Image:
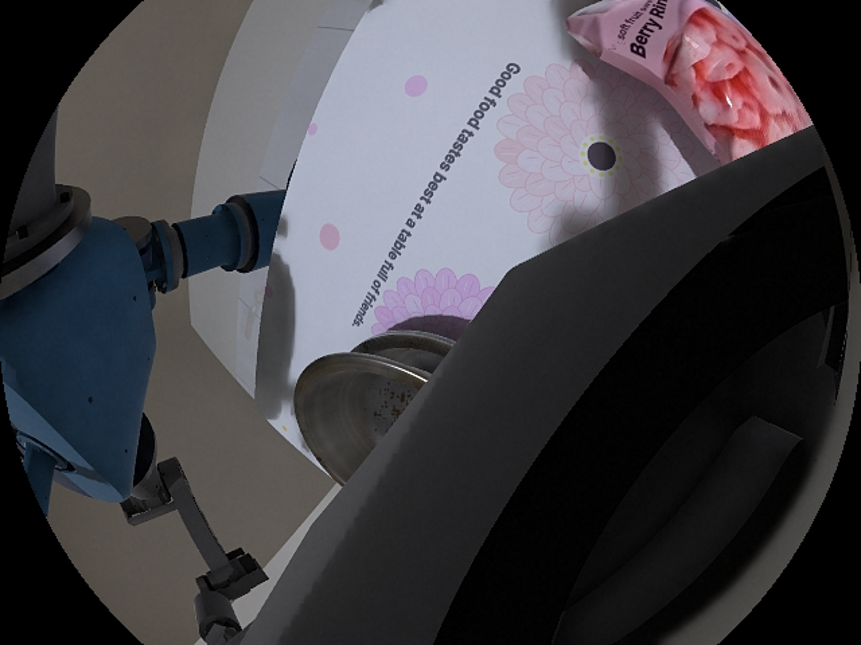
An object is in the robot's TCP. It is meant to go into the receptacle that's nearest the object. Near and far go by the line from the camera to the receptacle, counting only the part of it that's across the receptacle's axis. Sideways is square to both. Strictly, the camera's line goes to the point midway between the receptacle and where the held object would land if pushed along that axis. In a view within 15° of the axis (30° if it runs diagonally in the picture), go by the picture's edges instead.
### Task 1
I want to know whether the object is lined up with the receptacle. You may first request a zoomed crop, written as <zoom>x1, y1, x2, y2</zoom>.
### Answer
<zoom>310, 230, 610, 530</zoom>
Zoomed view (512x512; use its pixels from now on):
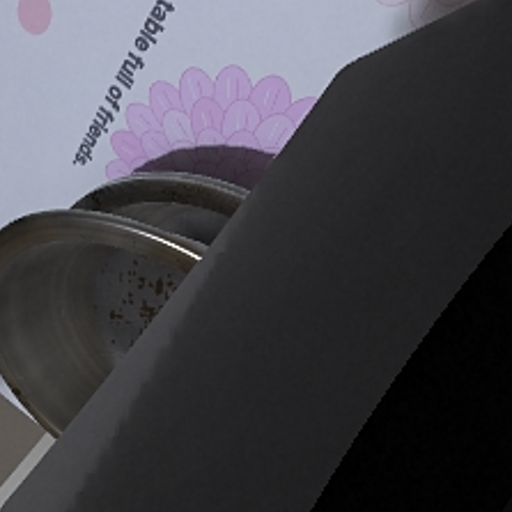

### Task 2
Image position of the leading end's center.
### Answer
(185, 328)

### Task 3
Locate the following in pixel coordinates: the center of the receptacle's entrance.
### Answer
(193, 342)

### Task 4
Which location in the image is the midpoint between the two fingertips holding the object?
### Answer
(235, 281)

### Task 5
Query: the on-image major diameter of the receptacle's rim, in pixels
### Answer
313 px

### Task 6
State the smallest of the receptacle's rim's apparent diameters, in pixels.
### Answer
210 px

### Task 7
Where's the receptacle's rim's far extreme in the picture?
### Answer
(146, 409)

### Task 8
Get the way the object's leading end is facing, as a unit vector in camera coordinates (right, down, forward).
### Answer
[0.38, -0.38, 0.85]

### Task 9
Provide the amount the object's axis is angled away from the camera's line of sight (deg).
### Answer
49°

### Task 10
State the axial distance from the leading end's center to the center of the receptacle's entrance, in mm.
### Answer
1.3 mm

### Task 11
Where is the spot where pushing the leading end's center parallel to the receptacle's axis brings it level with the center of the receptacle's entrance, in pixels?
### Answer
(186, 326)

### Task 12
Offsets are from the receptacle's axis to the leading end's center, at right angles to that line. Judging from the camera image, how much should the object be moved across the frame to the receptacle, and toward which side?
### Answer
7.0 mm toward the right

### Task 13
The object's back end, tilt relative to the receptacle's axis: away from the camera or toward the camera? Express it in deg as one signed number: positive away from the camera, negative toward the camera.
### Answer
0

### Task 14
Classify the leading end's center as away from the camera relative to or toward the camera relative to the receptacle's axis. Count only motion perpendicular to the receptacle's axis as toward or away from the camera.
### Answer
Toward

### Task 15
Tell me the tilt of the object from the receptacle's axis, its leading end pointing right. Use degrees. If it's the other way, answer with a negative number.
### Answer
0
